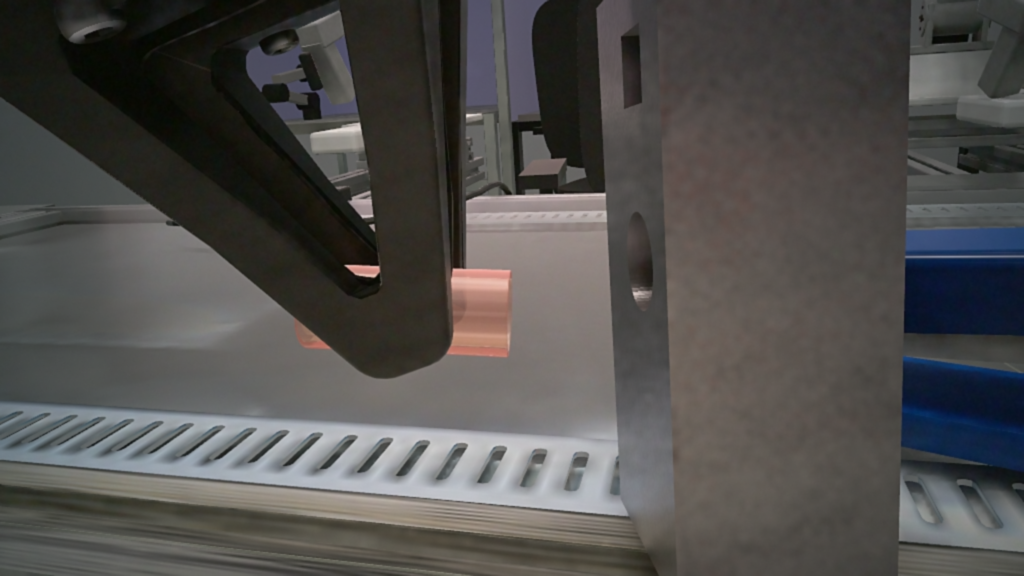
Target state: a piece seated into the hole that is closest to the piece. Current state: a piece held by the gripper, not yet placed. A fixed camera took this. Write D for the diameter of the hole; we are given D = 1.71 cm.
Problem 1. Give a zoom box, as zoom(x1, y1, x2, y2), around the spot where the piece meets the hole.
zoom(400, 140, 720, 460)
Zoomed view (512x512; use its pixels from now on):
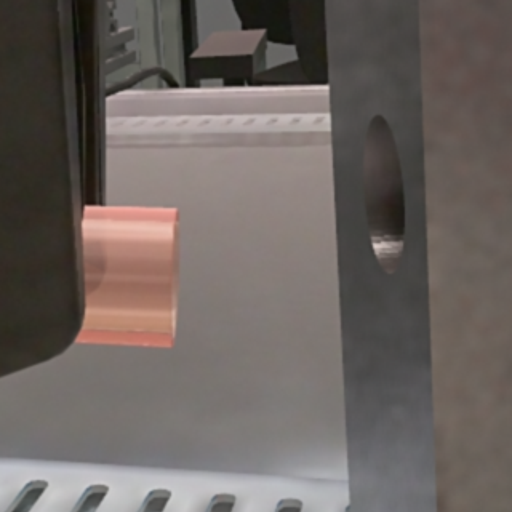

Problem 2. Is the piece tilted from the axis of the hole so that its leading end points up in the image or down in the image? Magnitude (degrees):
7° down

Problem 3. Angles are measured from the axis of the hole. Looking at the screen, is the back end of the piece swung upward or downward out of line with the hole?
upward

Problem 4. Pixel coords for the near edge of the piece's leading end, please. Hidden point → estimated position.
[171, 279]

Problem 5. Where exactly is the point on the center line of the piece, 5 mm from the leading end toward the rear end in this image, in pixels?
[129, 276]

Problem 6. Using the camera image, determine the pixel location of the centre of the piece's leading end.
[175, 278]

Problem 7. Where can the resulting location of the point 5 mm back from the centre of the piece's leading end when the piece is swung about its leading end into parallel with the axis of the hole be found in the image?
[129, 282]

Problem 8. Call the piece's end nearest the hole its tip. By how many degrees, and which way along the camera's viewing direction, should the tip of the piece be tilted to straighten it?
6° away from the camera

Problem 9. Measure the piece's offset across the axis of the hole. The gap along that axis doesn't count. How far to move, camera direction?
1.4 mm toward the camera.

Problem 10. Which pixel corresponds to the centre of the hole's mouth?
[382, 194]

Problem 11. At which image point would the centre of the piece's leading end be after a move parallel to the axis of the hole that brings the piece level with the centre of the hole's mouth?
[385, 259]

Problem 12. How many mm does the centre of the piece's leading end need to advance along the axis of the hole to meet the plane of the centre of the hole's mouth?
22.9 mm
